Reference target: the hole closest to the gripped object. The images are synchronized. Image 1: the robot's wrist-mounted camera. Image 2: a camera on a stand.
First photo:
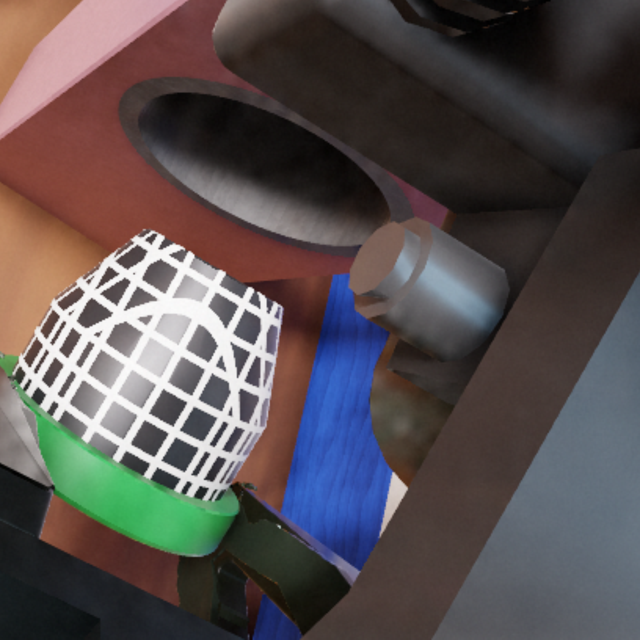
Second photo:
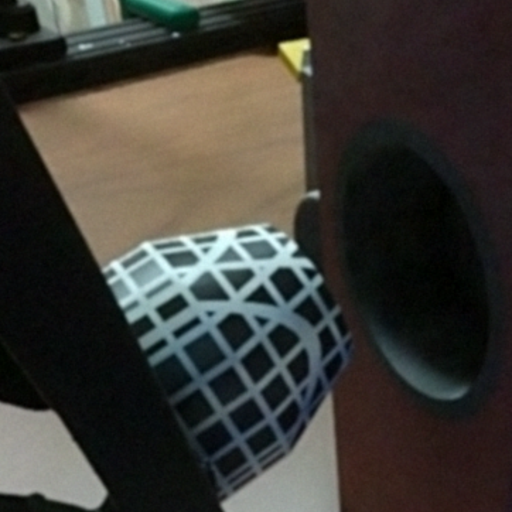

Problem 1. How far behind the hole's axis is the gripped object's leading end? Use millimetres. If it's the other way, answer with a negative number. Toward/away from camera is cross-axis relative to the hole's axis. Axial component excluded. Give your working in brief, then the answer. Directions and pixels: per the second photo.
The second photo: leading end at (307, 291), hole at (406, 276)
The first photo: leading end at (214, 266), hole at (258, 175)
Let g be the gap along the axis, d the offset away from the second photo's camera, and s the offset downward in the second photo
s ≈ -2.4 mm
In the second photo it looks 15.6 mm out along the axis: 0.88 g + 0.48 d + 0.01 s = 15.6
In the first photo it looks 0.3 mm across the axis (right is positive): -0.98 d + 0.18 s = 0.3
Solving: g = 18.2 mm, d = -0.7 mm
Answer: -0.7
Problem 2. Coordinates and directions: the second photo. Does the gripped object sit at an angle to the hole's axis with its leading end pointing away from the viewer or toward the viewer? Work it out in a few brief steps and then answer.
If it were straight, the gripped object would be seen about 69° from end-on
It's seen about 77° from end-on
Its rear end leans 77 - 69 = 8° away from the viewer, so its leading end points toward the viewer
Answer: Toward
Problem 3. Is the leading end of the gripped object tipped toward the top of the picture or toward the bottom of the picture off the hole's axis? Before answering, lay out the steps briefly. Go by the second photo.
Leading end at (307, 291)
20 mm back along its center line: (201, 362)
If it were straight, that would be at (187, 329)
The difference has a component of 35.7 px toward the bottom of the picture
At about 6.67 px/mm, that's 35.7 / 6.67 = 5.4 mm
Its rear end leans asin(5.4 / 20) = 16° that way, so its leading end points toward the top of the picture
Answer: Up
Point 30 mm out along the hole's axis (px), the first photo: (178, 334)
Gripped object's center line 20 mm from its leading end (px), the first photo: (149, 375)
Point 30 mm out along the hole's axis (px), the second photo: (242, 328)
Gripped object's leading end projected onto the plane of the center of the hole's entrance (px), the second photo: (404, 261)
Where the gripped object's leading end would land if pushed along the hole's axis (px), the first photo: (263, 170)
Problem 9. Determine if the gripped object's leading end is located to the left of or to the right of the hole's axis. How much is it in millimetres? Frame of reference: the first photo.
Right, 0.3 mm
